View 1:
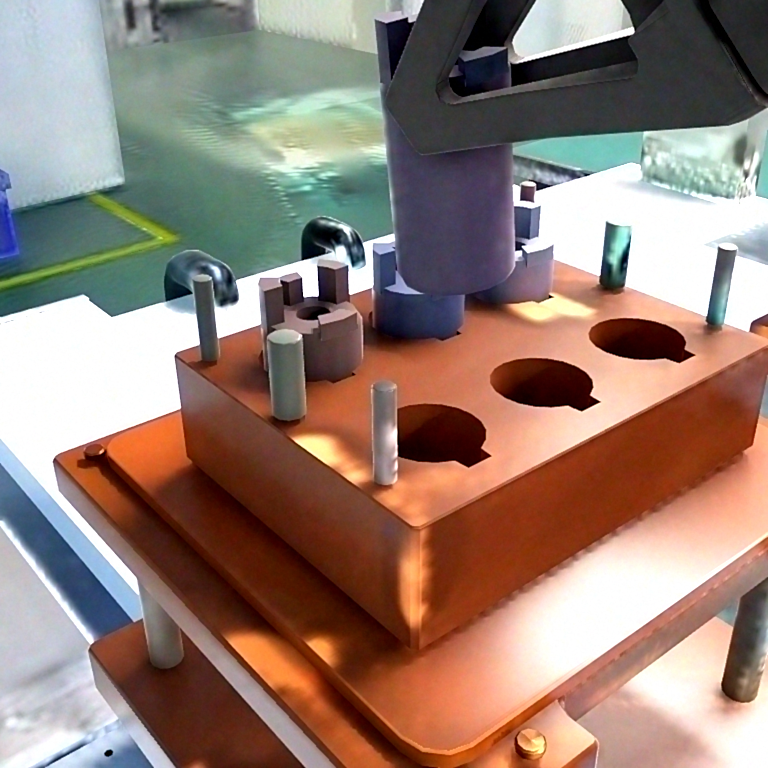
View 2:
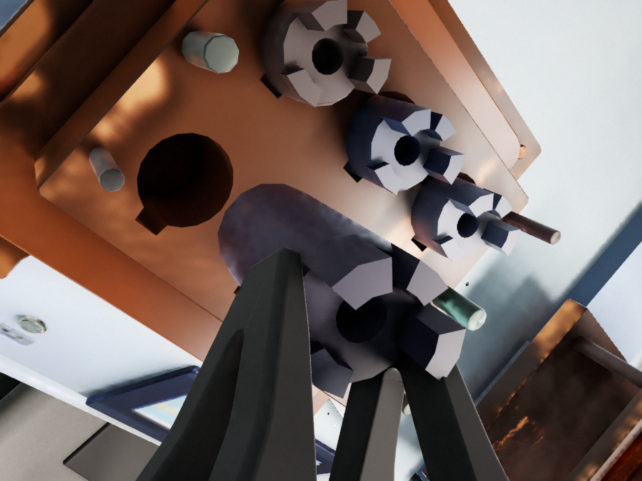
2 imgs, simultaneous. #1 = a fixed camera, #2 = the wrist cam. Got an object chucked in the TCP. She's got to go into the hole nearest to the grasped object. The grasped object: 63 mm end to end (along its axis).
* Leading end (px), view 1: (456, 270)
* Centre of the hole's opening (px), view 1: (436, 434)
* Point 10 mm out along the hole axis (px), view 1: (436, 401)
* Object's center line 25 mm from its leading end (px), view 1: (450, 175)
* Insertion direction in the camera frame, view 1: [0.01, 0.87, 0.49]
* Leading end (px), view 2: (272, 236)
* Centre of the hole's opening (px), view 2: (182, 186)
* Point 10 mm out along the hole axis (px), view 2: (190, 195)
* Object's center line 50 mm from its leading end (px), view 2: (355, 312)
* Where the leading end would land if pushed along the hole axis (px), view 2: (225, 193)
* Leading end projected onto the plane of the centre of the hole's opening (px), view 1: (452, 409)
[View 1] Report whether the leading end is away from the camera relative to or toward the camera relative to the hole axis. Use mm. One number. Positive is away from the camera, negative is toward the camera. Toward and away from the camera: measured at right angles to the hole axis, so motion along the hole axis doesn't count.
13.0
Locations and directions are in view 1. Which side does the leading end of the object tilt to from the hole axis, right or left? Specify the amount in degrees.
Right, 4.4 deg
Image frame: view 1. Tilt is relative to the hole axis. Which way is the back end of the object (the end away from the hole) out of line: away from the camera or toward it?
Toward it
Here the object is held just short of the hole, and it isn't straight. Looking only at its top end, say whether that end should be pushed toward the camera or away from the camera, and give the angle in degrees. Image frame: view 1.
Away from the camera, 3.8°
